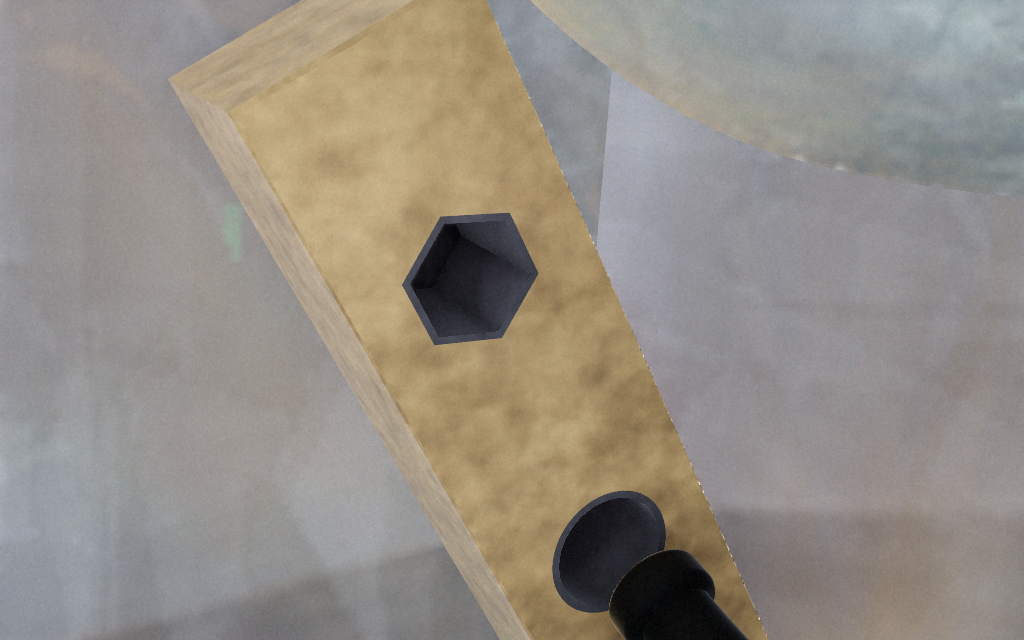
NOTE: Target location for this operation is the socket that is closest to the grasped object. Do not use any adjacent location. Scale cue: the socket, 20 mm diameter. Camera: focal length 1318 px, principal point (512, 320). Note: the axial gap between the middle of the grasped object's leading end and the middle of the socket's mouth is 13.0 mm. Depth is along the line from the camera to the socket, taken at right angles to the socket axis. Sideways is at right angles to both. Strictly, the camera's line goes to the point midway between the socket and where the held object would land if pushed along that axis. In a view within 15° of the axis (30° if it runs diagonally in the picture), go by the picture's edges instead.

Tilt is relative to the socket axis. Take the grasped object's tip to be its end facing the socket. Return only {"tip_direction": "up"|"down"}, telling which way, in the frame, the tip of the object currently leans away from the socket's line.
{"tip_direction": "up"}
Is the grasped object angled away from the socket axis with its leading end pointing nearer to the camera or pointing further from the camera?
Nearer
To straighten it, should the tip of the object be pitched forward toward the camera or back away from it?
The tip should be pitched back away from the camera.
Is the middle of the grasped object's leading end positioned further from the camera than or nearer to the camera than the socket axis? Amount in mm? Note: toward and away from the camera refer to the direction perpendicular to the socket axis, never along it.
0.6 mm nearer
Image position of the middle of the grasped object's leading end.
(650, 586)
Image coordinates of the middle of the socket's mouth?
(610, 552)
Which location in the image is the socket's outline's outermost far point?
(643, 579)
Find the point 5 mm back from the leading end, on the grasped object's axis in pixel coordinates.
(667, 607)
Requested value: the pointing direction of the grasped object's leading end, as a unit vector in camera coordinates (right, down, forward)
[-0.47, -0.52, 0.71]
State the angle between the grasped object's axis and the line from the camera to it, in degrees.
57
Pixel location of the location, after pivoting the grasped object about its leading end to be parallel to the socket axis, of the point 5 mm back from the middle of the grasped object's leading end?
(667, 601)
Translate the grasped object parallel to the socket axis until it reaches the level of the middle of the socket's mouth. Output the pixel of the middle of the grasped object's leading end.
(607, 551)
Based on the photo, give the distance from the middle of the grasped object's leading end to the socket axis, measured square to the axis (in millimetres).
0.6
